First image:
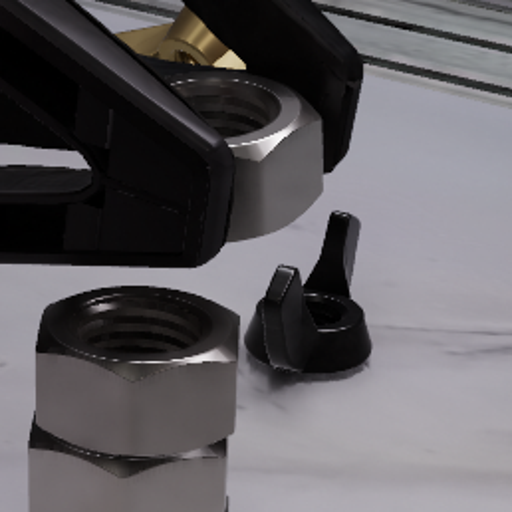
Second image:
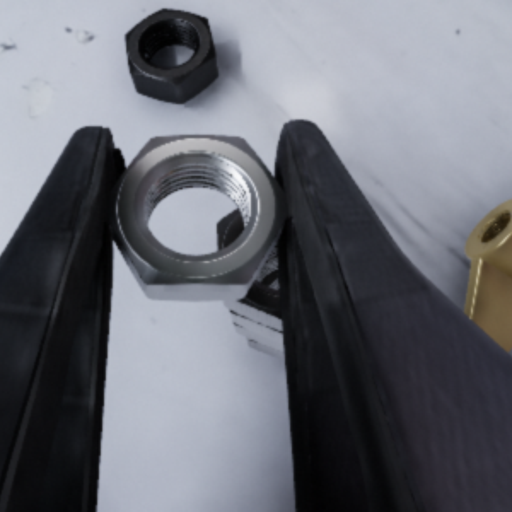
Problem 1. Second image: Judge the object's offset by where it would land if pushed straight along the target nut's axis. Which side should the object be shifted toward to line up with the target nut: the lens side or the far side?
the lens side

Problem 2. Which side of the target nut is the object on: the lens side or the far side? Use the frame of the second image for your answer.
the far side

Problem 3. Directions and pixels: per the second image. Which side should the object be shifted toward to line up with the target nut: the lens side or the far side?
the lens side

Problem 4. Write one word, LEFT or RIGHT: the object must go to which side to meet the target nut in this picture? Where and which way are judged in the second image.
RIGHT

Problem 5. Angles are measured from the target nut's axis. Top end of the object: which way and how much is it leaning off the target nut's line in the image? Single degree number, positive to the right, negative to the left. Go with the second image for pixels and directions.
7°

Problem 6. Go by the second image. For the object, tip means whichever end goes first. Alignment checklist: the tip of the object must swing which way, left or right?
right

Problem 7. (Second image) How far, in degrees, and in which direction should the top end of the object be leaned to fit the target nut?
7° to the left

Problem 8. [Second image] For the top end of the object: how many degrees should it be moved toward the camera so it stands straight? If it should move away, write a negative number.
-2°
